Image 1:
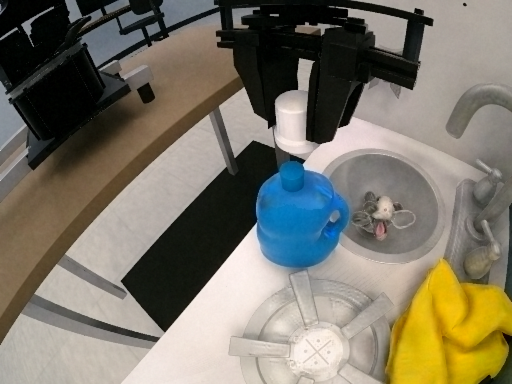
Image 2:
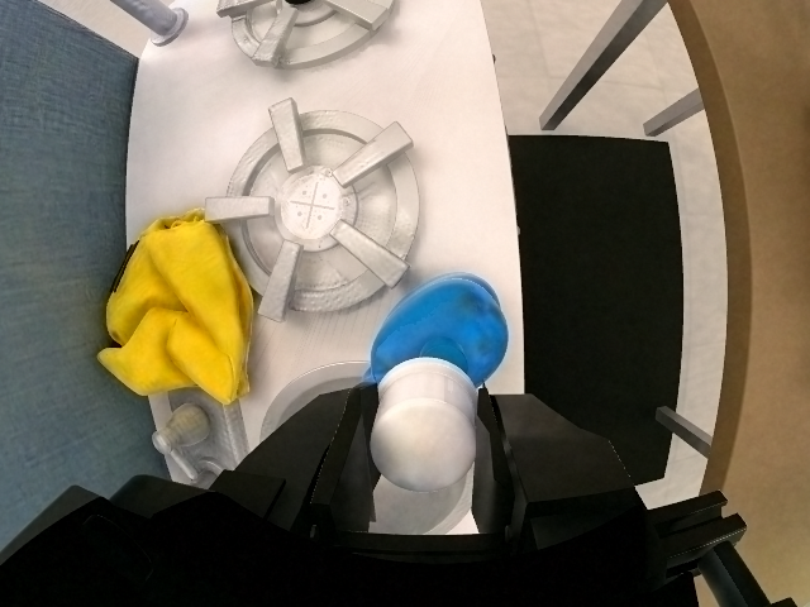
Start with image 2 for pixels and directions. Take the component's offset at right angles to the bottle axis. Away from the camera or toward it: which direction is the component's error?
Away from the camera.

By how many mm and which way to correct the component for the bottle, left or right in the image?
4.6 mm right

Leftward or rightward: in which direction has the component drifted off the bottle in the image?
Leftward

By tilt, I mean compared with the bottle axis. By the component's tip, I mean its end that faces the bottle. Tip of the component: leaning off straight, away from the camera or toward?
Away
